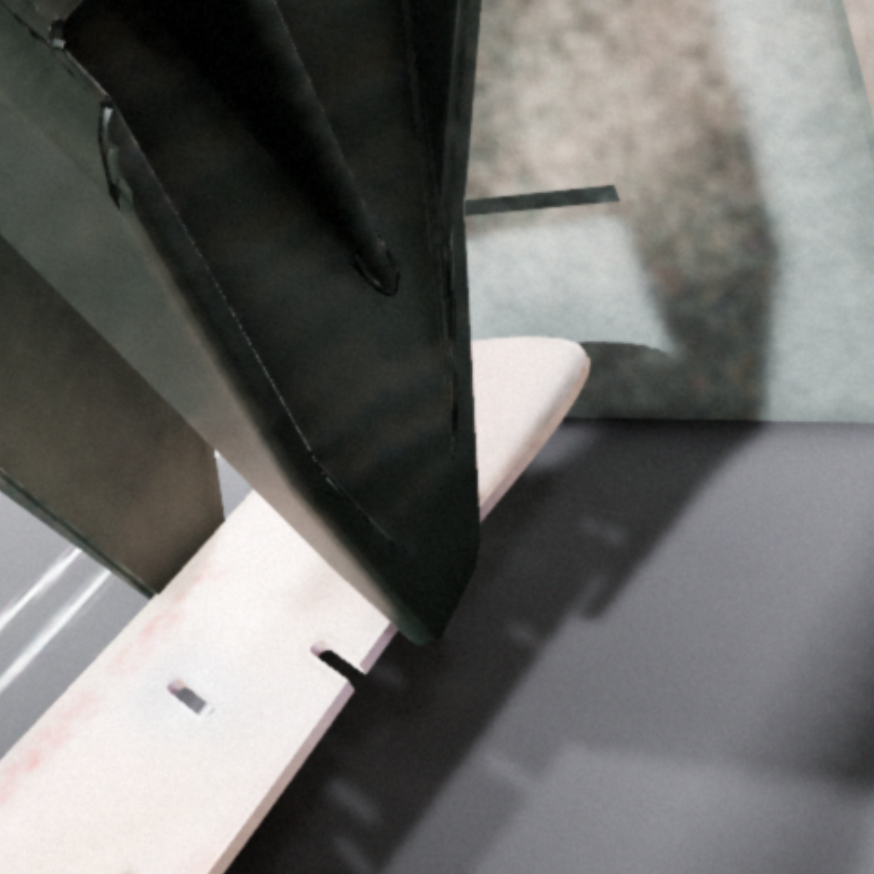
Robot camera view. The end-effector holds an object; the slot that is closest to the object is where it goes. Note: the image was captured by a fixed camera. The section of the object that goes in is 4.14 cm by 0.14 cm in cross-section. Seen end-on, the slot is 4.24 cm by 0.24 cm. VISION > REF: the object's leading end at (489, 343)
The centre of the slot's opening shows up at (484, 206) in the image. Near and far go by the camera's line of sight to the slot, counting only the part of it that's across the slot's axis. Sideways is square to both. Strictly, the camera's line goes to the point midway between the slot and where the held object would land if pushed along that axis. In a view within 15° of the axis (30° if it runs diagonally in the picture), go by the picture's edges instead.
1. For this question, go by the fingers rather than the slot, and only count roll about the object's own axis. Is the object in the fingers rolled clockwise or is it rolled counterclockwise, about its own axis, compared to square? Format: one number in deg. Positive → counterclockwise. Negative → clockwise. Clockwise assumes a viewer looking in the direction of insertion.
-2
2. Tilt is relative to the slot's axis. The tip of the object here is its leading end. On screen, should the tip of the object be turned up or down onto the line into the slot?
down
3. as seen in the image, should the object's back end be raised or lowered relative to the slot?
it should be raised.
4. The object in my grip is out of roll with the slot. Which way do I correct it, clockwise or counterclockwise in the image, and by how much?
Clockwise, by 4°.
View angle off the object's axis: 49°
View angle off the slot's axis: 43°
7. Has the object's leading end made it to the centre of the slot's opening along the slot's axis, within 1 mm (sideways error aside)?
No
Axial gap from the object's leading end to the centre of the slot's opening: 13 mm
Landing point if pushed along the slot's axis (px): (535, 294)
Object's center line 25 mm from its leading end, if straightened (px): (386, 453)
